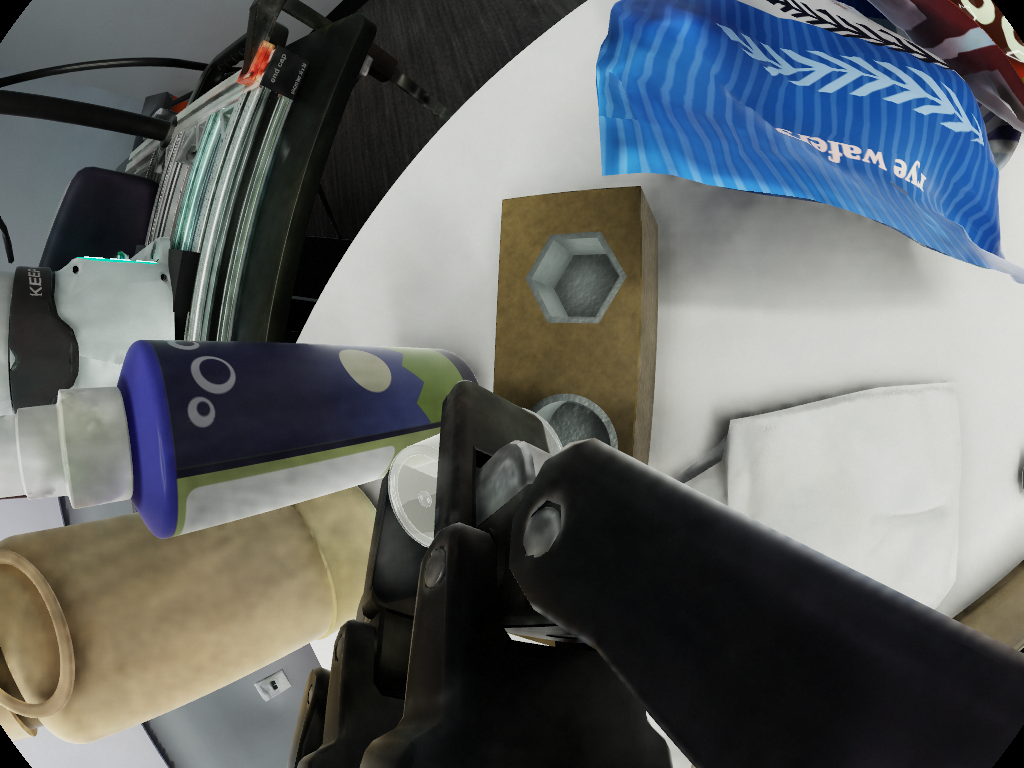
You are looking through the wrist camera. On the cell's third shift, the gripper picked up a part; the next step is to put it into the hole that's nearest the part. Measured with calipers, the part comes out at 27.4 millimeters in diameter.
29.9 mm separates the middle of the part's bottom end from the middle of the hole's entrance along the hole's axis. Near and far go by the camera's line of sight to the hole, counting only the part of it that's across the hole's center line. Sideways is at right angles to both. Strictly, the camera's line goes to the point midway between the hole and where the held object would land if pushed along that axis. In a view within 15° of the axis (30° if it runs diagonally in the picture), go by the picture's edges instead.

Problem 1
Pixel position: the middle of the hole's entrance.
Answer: (566, 446)

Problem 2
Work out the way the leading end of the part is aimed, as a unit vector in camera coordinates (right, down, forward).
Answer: [0.53, -0.07, 0.85]

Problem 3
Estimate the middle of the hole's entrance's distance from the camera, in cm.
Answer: 13.2 cm

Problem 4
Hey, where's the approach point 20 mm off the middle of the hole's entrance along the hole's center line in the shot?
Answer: (541, 459)

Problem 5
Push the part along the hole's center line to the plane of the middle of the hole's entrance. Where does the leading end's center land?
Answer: (558, 442)

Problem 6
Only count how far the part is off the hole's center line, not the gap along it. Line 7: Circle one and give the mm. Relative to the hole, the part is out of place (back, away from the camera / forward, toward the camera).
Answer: Back, away from the camera, 1.7 mm

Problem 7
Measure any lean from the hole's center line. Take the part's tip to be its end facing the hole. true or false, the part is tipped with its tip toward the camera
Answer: true

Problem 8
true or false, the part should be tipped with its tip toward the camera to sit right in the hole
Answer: false

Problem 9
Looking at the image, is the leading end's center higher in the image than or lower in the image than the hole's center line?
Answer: higher
